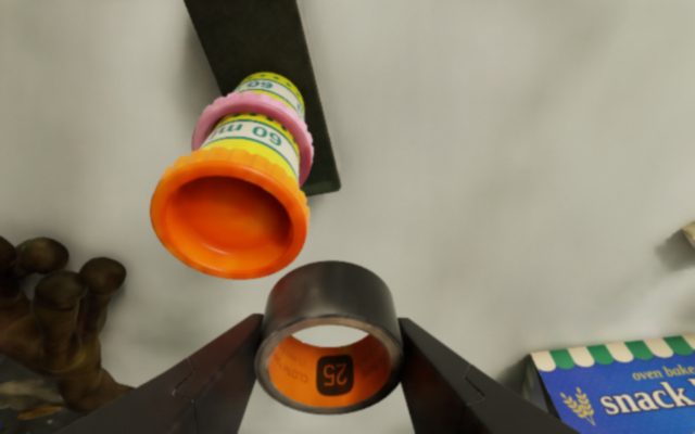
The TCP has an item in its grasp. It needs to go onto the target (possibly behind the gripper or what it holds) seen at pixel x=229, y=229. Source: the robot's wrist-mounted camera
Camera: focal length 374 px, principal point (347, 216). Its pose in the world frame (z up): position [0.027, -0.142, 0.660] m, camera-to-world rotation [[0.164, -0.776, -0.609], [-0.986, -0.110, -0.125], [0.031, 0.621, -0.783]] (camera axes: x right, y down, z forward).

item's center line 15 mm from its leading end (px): (329, 343)
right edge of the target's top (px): (306, 239)
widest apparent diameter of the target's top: 161 px
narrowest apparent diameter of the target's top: 114 px
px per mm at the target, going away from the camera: 2.3
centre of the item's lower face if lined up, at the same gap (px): (224, 246)
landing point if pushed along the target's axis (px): (330, 293)

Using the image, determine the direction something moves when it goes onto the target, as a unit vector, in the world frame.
[0.00, 0.00, -1.00]

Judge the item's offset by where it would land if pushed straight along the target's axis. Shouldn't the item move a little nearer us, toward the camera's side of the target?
Yes

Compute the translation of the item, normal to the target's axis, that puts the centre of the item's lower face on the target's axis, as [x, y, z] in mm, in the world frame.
[27.2, 36.7, 0.0]

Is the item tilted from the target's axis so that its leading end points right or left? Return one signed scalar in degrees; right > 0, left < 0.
+2.2

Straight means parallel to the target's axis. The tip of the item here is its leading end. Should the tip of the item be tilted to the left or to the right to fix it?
The tip should be tilted to the left.

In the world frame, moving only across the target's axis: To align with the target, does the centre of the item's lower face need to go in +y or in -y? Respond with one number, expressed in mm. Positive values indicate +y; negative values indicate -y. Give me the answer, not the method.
+36.7

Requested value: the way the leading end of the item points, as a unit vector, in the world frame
[-0.16, -0.03, -0.99]

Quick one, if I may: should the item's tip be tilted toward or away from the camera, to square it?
Toward

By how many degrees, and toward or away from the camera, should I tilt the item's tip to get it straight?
8.9 degrees, toward the camera.
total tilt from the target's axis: 9.1°
